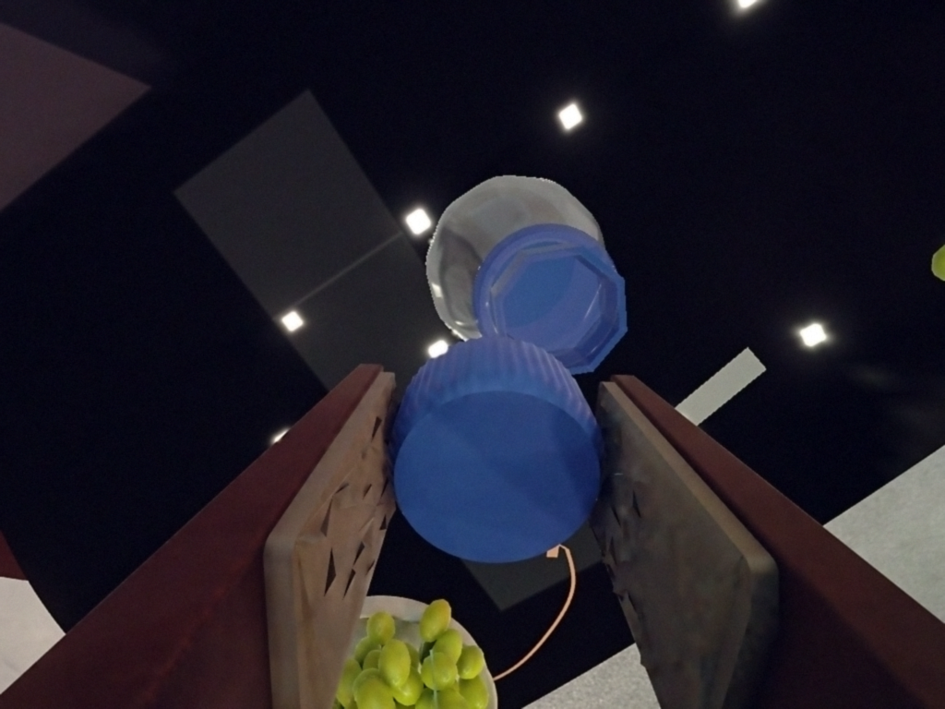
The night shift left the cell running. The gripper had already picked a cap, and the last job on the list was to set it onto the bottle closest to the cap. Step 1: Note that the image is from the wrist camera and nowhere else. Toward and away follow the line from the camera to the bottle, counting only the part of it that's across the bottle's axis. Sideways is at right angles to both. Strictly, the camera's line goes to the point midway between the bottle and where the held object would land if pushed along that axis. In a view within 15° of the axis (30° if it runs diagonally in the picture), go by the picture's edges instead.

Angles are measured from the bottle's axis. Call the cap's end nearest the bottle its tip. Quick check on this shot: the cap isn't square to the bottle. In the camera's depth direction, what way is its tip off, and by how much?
Toward the camera, 3°
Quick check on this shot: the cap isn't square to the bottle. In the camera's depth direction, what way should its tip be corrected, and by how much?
Away from the camera, 3°
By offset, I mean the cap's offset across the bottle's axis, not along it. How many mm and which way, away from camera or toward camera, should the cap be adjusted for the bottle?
9.0 mm toward the camera.
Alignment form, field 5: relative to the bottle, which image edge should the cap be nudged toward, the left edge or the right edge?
Right edge
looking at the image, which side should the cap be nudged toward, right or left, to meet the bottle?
right
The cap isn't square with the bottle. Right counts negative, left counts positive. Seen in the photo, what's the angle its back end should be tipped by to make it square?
-3°
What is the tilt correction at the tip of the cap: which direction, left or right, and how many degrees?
Left, 3°
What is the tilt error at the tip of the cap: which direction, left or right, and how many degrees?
Right, 3°
